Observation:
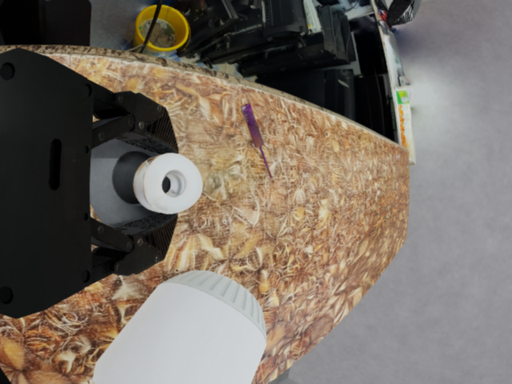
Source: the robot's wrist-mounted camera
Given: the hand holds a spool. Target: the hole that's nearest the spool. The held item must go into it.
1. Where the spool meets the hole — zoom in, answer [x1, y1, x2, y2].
[80, 100, 260, 280]
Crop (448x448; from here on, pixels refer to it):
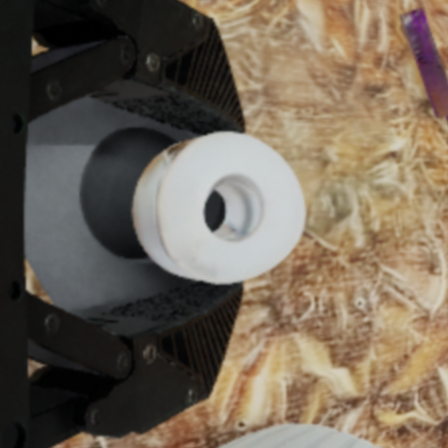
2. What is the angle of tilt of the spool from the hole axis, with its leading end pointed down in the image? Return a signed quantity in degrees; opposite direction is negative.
0
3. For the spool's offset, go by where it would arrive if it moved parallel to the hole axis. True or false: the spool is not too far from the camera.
False
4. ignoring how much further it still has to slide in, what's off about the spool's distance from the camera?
it's too far
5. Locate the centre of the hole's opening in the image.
(152, 194)
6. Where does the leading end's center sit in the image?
(203, 211)
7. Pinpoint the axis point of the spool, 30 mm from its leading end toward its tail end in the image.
(233, 211)
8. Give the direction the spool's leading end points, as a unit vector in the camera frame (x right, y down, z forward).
[-0.68, -0.03, 0.73]
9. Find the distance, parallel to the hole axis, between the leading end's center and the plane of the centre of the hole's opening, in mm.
Hard to tell from this far: probably 0 to 13 mm. A closer look would settle it.
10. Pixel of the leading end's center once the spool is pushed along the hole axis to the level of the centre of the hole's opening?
(199, 211)
